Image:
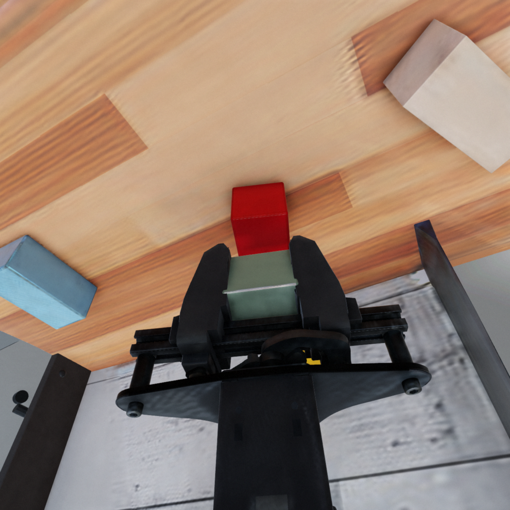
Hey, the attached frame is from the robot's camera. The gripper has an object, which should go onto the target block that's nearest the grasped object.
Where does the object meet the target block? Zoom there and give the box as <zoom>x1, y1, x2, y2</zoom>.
<zoom>120, 150, 360, 390</zoom>
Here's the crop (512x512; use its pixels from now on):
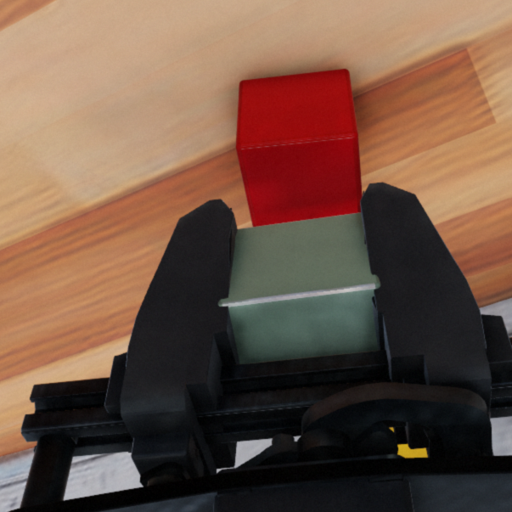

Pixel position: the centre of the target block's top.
(302, 186)

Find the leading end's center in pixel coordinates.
(306, 277)

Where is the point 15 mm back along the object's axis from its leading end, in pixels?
(308, 317)

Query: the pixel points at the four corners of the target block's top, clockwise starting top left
(234, 147), (358, 133), (364, 221), (253, 232)

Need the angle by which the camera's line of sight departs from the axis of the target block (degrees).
42

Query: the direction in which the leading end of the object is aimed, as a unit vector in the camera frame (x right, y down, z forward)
[0.00, -0.48, 0.88]

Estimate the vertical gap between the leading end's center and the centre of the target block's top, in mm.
32.6

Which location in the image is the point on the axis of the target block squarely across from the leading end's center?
(307, 283)

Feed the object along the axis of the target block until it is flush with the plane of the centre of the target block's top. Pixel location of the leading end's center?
(301, 180)

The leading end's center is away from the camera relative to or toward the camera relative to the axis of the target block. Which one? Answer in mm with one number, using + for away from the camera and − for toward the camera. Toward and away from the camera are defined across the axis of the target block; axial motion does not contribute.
-2.0

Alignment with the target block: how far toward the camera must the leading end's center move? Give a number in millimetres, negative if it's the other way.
-2.0

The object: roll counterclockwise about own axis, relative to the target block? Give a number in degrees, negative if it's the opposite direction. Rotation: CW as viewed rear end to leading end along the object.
+2

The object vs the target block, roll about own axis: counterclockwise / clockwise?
counterclockwise

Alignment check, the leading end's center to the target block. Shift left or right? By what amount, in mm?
0.2 mm right

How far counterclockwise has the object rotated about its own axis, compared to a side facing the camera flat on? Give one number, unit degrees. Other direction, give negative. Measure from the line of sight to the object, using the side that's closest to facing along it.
+6

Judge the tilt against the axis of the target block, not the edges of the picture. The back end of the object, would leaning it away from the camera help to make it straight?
Yes

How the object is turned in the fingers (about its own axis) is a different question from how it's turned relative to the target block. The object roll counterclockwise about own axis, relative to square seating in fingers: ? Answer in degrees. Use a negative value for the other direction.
+1
